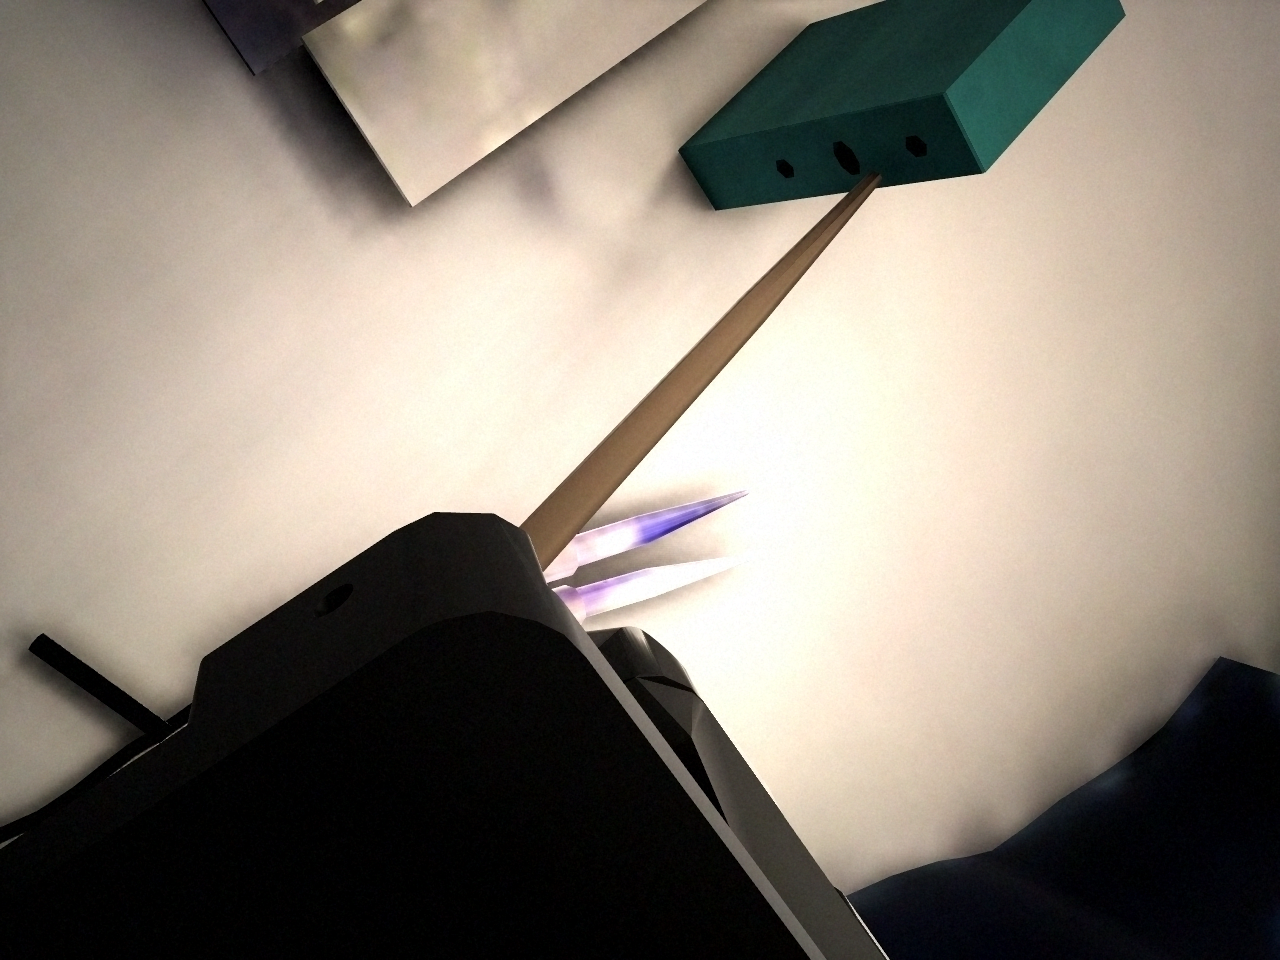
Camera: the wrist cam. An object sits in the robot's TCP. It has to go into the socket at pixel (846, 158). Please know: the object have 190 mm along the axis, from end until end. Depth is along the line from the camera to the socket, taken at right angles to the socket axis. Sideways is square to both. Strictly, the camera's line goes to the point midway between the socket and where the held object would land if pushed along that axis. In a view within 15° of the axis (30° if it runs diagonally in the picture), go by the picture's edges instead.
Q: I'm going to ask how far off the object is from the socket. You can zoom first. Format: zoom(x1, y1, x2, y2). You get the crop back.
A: zoom(720, 120, 950, 350)
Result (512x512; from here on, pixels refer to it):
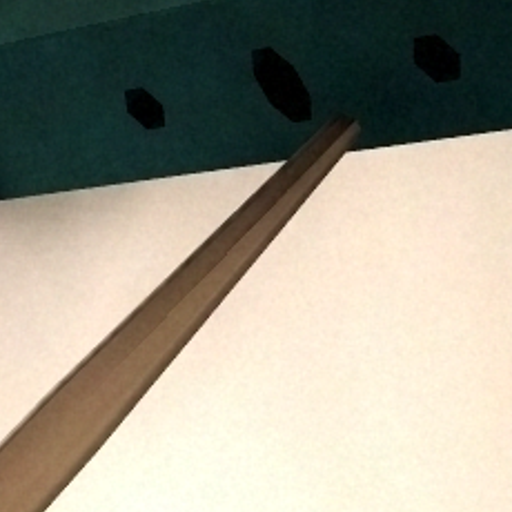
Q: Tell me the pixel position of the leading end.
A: (345, 127)
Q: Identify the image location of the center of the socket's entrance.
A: (281, 85)
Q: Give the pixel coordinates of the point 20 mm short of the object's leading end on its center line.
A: (193, 291)
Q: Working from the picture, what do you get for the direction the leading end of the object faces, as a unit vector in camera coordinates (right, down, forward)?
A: [0.62, -0.69, 0.37]
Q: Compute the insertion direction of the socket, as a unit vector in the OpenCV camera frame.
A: [0.64, -0.69, 0.35]
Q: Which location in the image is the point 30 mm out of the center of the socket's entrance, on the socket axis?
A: (48, 326)
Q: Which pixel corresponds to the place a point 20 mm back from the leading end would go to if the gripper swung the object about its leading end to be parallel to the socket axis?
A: (189, 292)
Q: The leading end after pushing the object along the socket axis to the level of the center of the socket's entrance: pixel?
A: (371, 99)
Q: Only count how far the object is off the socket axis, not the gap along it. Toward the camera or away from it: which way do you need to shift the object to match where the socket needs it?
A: Away
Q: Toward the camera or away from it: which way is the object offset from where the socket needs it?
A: Toward
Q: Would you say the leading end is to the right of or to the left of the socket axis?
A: right
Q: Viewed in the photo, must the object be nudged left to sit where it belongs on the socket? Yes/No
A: Yes
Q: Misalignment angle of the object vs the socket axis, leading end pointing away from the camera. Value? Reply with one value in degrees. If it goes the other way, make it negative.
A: 1
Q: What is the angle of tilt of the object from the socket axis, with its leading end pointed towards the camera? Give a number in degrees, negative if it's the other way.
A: -1
